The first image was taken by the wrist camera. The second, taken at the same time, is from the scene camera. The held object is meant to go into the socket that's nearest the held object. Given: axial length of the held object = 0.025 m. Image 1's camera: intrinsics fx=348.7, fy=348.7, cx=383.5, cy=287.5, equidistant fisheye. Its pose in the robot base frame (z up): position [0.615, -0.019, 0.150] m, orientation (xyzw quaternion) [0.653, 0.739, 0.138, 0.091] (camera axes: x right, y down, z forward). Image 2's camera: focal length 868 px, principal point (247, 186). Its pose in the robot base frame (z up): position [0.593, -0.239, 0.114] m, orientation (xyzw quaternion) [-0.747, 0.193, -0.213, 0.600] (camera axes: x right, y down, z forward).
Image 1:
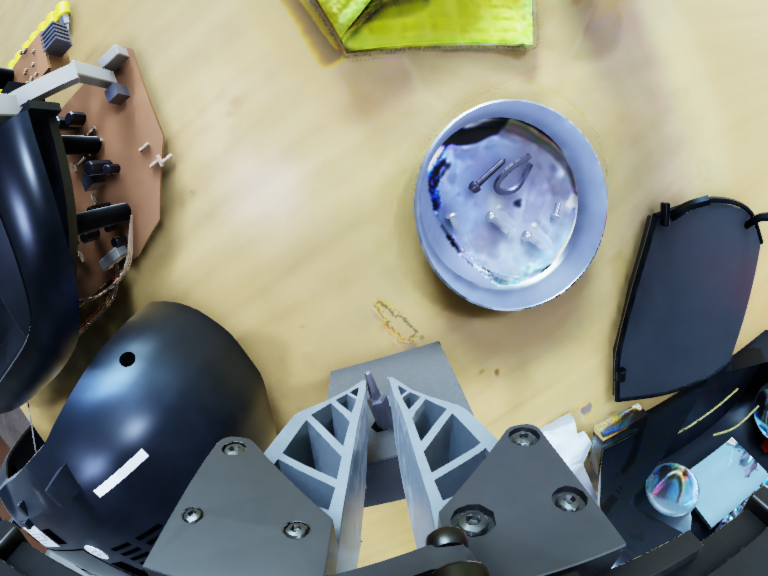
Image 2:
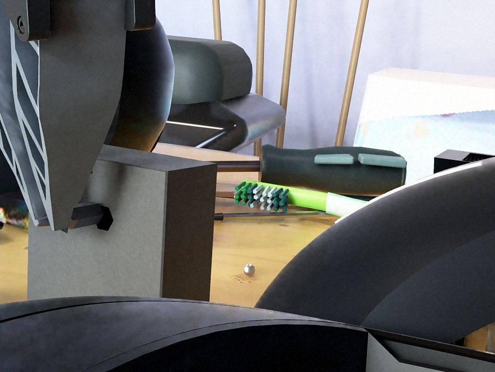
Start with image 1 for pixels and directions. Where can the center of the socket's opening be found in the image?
(381, 424)
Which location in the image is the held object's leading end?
(387, 424)
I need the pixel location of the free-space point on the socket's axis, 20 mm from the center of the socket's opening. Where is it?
(365, 383)
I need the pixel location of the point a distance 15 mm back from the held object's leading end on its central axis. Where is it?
(374, 394)
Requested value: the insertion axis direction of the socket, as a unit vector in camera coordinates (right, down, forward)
[0.27, 0.91, 0.32]
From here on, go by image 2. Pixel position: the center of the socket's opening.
(103, 218)
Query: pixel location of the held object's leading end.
(96, 212)
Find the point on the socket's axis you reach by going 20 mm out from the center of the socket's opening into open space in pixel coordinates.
(54, 228)
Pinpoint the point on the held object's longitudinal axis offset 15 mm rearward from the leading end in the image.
(61, 218)
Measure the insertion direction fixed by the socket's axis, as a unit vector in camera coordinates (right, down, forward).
[0.55, -0.11, 0.83]
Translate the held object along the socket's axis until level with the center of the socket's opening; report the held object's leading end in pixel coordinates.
(97, 211)
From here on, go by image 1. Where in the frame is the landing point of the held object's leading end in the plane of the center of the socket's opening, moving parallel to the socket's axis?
(388, 425)
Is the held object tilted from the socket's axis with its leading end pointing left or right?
Right
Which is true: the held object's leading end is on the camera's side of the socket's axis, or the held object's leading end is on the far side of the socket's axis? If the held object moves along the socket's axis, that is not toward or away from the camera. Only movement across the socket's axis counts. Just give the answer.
Camera's side
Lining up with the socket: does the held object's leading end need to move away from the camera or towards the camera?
Away
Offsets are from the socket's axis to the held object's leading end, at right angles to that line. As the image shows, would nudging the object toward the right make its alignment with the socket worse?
Yes
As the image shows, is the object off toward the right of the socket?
Yes
